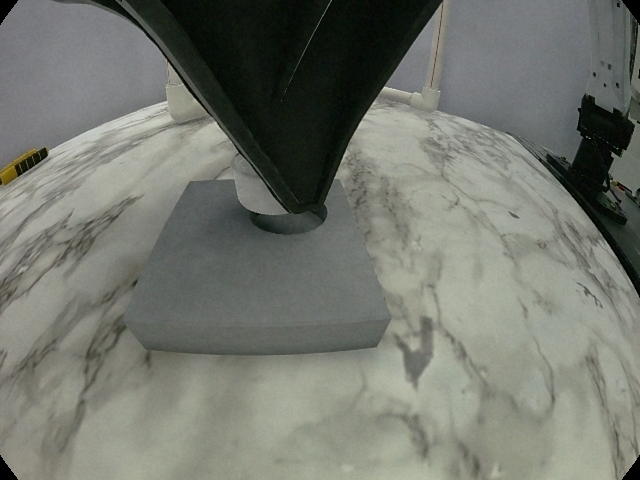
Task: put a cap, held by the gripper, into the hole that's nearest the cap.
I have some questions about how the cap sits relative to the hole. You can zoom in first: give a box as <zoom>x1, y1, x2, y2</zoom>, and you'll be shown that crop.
<zoom>180, 110, 350, 280</zoom>
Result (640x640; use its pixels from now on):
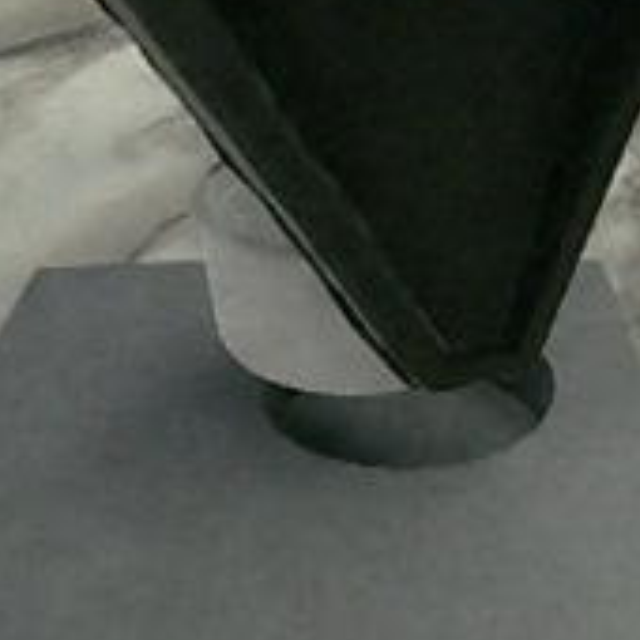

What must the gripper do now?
Tilt the cap's rear end 3° right and 2° away from the camera, pivoting on its bottom. Move the cap 4 mm right and 2 mm away from the camera. Then slide it straight in.
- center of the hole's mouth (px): (405, 375)
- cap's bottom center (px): (368, 311)
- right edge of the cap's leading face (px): (517, 304)
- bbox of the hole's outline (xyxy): [256, 302, 555, 469]
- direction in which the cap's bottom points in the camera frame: [-0.03, 0.74, 0.67]
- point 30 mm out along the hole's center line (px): (412, 102)
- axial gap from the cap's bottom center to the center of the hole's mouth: 9 mm
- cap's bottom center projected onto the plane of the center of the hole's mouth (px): (369, 385)
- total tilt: 4°
